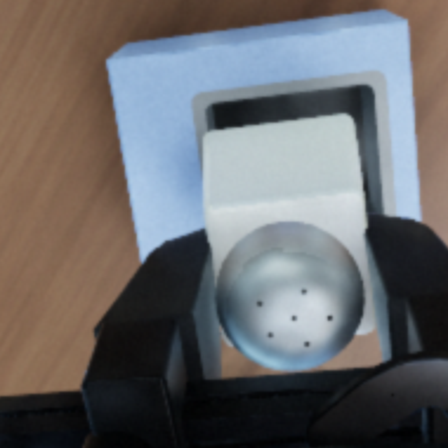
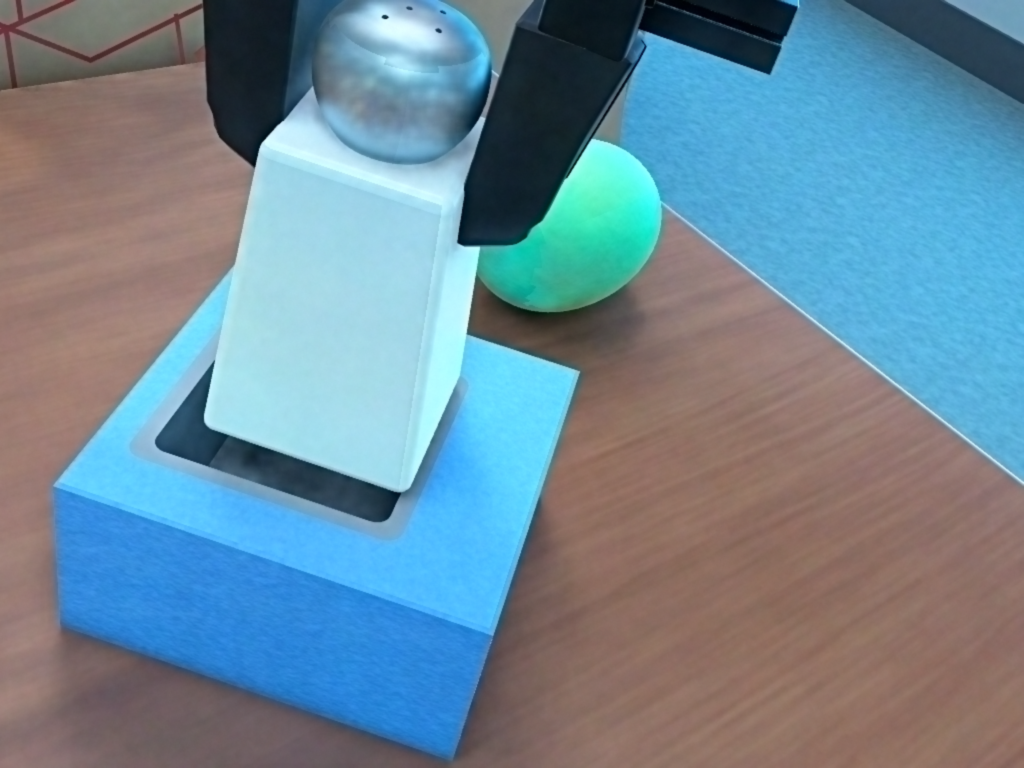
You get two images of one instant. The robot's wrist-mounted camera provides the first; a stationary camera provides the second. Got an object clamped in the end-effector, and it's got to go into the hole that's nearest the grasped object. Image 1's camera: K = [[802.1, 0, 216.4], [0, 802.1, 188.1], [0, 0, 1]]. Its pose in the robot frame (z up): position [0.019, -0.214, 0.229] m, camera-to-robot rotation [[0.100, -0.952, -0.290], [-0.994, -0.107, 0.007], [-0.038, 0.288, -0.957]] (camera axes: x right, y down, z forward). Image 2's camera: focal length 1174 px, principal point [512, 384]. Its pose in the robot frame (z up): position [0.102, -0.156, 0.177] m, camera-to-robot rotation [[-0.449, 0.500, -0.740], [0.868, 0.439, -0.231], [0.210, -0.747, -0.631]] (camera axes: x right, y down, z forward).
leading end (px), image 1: [285, 189]
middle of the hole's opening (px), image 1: [296, 171]
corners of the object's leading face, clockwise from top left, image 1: [202, 131], [352, 111], [365, 246], [222, 262]
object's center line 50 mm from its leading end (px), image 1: [291, 263]
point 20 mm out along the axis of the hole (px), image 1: [301, 195]
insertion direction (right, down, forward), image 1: [0.04, -0.29, 0.96]
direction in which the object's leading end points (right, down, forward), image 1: [0.06, -0.28, 0.96]
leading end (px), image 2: [337, 400]
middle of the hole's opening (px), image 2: [311, 413]
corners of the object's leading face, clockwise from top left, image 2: [278, 313], [461, 374], [405, 499], [198, 428]
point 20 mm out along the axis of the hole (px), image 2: [323, 324]
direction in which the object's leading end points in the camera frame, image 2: [-0.22, 0.73, 0.64]
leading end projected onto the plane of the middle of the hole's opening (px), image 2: [337, 405]
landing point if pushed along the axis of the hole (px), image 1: [284, 188]

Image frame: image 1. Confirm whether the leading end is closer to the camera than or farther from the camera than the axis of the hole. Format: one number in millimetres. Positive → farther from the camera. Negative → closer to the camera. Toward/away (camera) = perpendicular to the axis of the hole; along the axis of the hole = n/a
3.7

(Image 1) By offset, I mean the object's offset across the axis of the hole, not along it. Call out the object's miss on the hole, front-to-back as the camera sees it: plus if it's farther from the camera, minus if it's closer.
+3.7 mm

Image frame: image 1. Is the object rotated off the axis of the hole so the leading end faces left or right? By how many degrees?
right, 1°

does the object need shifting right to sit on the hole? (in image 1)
yes

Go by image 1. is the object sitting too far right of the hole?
no

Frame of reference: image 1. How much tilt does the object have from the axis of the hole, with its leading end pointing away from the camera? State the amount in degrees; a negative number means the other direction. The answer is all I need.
1

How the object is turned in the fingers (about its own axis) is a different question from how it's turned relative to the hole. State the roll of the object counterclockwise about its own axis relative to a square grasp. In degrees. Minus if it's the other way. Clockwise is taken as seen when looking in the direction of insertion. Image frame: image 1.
1

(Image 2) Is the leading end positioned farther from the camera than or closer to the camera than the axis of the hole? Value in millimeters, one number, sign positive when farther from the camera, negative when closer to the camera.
2.9

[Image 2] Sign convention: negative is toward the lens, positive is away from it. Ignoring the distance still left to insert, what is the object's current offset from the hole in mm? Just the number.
2.9
